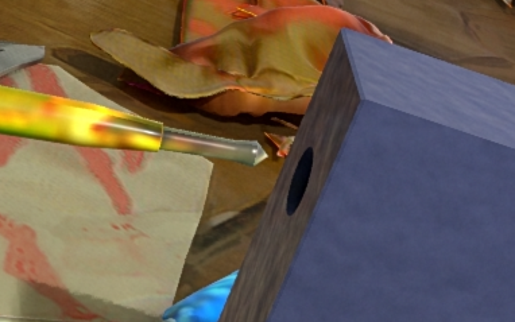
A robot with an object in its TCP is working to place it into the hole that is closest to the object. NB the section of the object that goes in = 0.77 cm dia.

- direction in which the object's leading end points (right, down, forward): [0.97, 0.18, 0.18]
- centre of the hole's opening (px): (299, 181)
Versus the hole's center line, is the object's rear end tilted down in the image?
yes
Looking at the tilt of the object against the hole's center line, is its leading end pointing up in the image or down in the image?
up
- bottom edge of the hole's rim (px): (288, 216)
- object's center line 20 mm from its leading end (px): (151, 136)
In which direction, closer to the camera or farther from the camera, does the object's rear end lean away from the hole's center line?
farther
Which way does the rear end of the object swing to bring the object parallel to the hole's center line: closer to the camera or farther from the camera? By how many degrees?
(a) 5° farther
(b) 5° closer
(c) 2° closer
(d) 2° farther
b
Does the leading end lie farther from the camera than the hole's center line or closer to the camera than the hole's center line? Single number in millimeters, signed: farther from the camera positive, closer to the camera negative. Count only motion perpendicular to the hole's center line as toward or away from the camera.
-1
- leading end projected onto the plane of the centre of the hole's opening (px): (305, 168)
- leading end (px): (268, 156)
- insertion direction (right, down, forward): [0.91, 0.31, 0.26]
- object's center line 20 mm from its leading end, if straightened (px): (156, 120)
